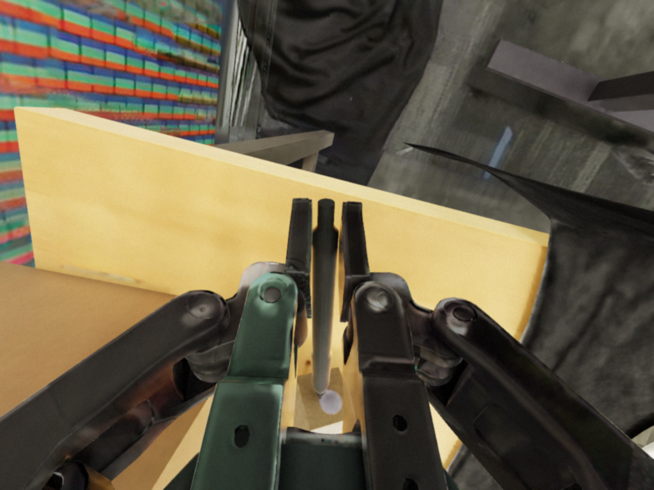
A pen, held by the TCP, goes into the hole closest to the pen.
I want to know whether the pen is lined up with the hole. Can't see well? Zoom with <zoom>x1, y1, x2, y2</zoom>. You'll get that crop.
<zoom>270, 340, 370, 440</zoom>
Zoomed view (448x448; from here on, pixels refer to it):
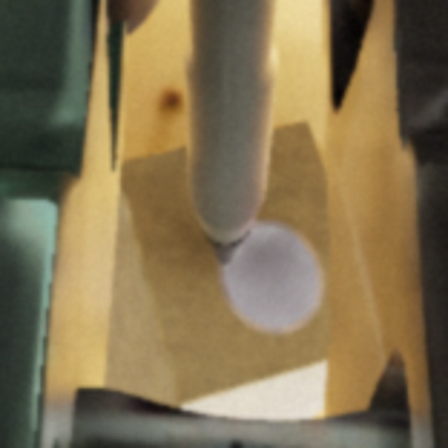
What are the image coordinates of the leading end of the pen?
[225, 257]
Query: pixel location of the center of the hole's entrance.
[271, 275]
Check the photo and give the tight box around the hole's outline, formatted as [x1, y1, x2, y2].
[223, 225, 318, 327]
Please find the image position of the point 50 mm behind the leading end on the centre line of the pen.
[232, 48]
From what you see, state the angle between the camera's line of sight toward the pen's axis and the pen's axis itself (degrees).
26 deg
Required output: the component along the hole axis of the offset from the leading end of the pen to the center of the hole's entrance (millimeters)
3 mm
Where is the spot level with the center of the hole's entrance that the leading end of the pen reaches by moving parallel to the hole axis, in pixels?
[218, 266]
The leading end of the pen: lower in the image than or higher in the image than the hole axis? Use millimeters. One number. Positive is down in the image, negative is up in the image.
0
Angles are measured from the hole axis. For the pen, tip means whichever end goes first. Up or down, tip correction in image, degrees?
Up 5°
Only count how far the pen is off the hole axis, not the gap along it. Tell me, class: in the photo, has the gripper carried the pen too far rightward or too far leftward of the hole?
It has carried it too far leftward.
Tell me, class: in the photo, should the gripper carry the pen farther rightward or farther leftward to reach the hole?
It should carry it farther rightward.
